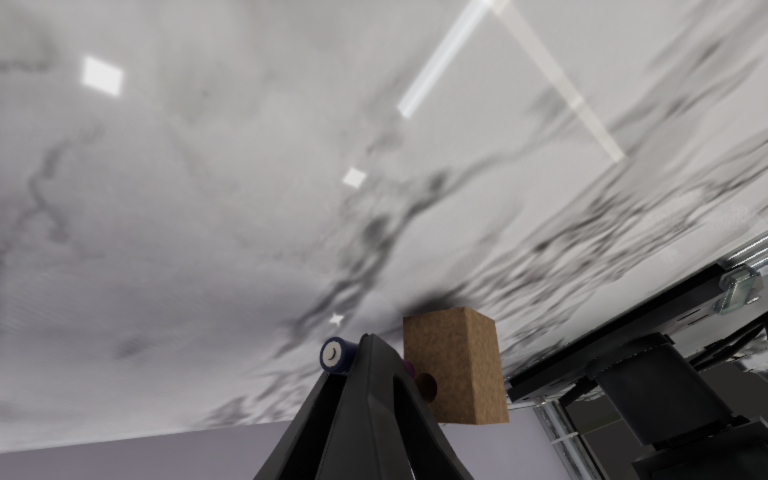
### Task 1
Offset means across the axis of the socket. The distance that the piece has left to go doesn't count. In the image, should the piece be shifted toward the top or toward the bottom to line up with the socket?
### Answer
Toward the bottom
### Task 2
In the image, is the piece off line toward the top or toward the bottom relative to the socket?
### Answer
Toward the top
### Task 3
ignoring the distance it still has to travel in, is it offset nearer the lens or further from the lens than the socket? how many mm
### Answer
further from the lens, 7.6 mm
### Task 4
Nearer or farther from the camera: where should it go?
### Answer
nearer
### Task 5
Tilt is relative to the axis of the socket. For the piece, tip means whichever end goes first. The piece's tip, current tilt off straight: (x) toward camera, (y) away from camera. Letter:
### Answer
y
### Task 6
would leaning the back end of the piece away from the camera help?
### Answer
yes
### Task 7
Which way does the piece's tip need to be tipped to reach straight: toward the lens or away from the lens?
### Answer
Toward the lens, by 5°.
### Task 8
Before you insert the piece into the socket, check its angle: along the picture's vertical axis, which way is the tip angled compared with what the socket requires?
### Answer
Down
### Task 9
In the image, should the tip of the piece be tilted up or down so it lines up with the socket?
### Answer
up
